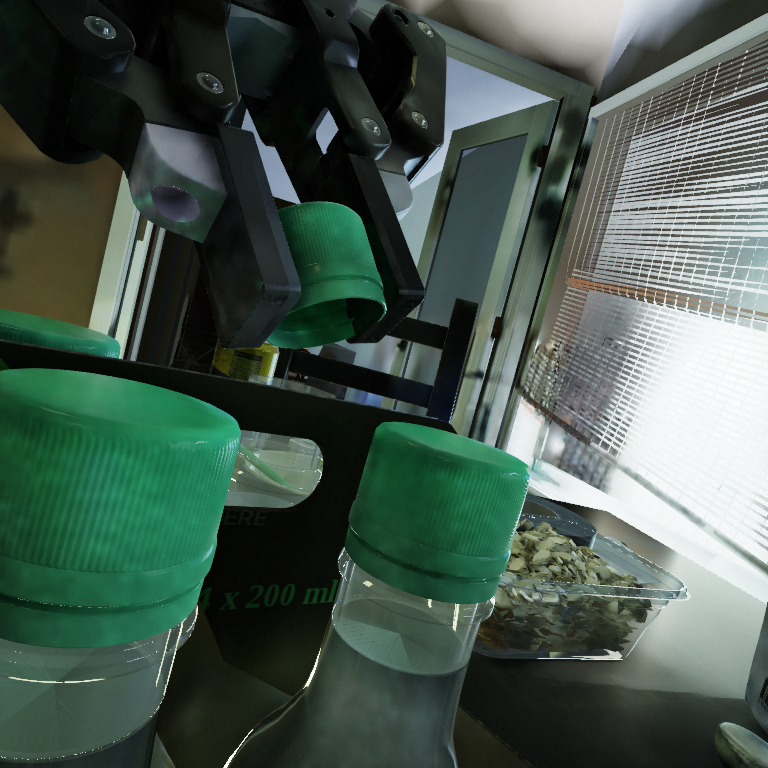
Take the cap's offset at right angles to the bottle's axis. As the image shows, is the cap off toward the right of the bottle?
Yes
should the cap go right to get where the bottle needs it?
no
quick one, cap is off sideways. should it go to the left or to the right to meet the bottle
to the left
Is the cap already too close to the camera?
Yes
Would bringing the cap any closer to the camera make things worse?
Yes
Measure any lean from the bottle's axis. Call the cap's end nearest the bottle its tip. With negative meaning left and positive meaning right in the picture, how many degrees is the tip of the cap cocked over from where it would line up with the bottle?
27°
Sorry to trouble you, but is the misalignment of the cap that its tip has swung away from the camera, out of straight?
No
